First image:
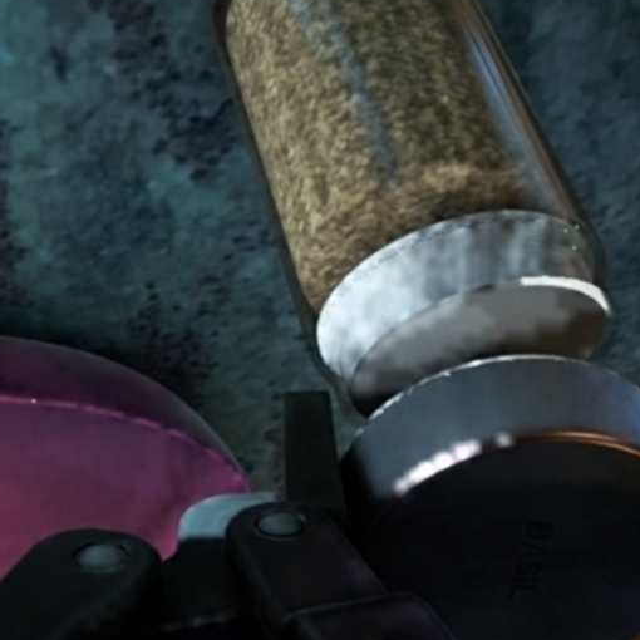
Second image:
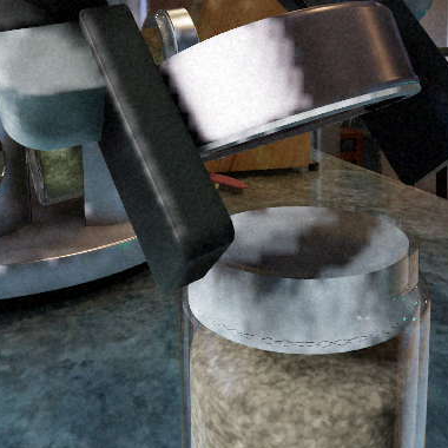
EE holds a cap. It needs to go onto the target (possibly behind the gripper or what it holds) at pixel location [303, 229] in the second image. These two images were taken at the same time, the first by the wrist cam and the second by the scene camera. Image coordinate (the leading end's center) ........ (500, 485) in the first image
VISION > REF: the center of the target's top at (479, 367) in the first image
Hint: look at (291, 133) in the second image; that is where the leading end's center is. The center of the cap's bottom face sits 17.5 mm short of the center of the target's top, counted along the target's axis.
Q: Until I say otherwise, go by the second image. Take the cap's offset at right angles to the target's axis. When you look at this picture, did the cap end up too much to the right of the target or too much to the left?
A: left
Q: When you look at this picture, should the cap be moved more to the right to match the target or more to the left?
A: right
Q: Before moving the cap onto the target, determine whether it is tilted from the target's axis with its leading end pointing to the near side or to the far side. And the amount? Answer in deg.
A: 10° to the near side
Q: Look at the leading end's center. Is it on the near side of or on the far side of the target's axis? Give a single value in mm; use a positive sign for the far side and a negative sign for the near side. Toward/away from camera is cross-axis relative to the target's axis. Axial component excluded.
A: -2.1
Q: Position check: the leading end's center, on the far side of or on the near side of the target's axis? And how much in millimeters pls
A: 2.1 mm to the near side
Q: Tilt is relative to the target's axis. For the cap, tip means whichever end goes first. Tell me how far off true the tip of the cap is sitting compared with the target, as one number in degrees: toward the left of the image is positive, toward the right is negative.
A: -17°
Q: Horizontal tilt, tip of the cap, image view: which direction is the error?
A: Right
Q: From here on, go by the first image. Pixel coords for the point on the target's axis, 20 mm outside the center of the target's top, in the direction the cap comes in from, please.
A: (528, 496)
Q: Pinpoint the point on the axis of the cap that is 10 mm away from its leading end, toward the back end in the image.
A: (517, 544)
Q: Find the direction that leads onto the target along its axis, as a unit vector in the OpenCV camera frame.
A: [-0.20, -0.79, 0.58]
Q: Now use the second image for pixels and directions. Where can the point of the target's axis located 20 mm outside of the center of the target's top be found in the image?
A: (302, 117)
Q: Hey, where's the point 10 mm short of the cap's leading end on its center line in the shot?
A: (274, 77)
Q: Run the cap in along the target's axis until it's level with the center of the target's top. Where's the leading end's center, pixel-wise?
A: (292, 233)
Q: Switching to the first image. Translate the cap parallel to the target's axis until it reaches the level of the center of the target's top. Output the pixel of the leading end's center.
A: (459, 374)
